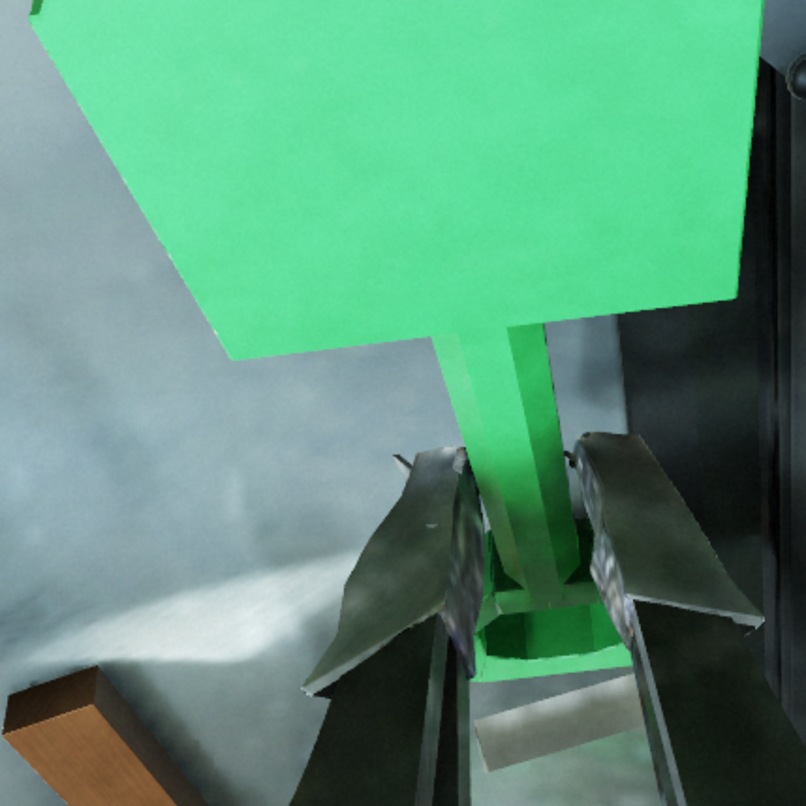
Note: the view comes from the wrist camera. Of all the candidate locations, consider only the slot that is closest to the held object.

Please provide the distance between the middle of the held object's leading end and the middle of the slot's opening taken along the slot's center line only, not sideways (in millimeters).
20.9

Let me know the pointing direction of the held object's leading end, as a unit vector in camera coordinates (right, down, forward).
[0.09, 0.53, 0.84]

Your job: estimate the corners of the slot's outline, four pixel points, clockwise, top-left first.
(472, 720), (665, 663), (686, 712), (484, 773)

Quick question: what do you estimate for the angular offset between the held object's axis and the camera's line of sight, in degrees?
20

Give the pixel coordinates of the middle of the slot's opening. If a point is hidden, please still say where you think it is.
(578, 717)

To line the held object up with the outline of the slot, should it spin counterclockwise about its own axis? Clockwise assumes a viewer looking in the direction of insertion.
Yes

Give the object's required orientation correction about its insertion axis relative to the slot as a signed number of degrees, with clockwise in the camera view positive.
-11°

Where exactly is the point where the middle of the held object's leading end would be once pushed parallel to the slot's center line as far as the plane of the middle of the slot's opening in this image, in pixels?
(575, 709)

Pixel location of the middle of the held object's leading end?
(562, 645)

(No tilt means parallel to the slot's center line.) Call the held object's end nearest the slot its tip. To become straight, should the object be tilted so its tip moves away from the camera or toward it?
It should be tilted so its tip moves toward the camera.

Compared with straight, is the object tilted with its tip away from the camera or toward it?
It's tilted with its tip away from the camera.

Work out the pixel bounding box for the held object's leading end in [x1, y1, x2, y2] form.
[470, 607, 657, 684]

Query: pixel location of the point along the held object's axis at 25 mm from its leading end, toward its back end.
(551, 596)

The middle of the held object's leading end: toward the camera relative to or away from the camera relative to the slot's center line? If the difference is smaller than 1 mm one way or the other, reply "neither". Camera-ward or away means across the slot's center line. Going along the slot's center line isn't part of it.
Away

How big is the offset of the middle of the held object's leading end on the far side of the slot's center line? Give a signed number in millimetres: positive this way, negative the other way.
1.8
